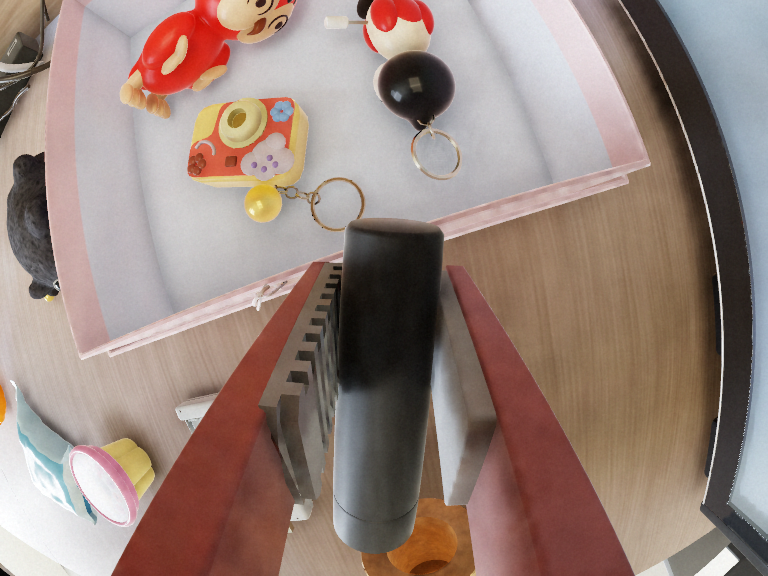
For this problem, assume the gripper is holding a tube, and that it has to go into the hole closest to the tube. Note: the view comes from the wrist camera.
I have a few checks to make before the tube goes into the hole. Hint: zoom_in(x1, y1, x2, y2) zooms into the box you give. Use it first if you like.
zoom_in(140, 196, 520, 576)
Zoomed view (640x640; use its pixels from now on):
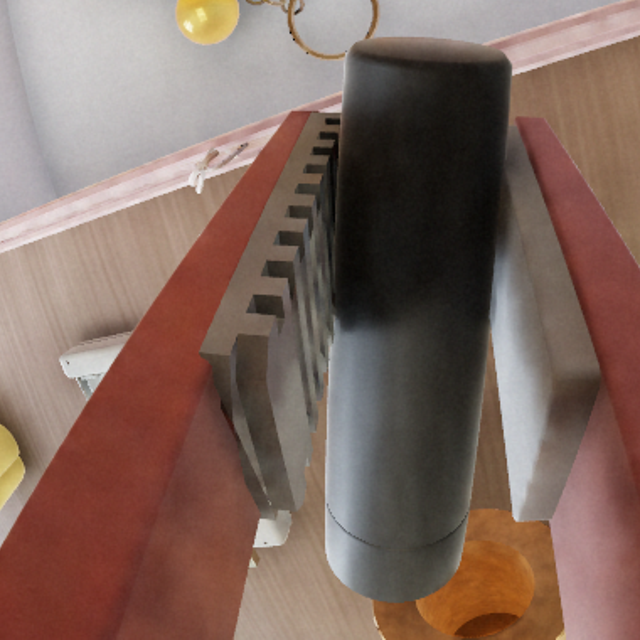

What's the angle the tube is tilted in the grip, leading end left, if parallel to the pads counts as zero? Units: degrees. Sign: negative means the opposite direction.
2

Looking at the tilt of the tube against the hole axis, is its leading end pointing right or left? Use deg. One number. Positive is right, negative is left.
-14

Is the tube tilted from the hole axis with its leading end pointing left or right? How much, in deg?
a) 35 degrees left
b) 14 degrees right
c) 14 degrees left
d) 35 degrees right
c

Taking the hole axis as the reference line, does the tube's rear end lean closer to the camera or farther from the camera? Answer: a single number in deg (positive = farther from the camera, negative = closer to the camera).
-5

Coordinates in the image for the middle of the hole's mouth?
x=474, y=587

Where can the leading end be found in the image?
x=393, y=548

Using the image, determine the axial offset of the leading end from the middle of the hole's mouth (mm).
22.5 mm

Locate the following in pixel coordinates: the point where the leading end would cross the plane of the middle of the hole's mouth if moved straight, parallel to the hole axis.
x=419, y=603
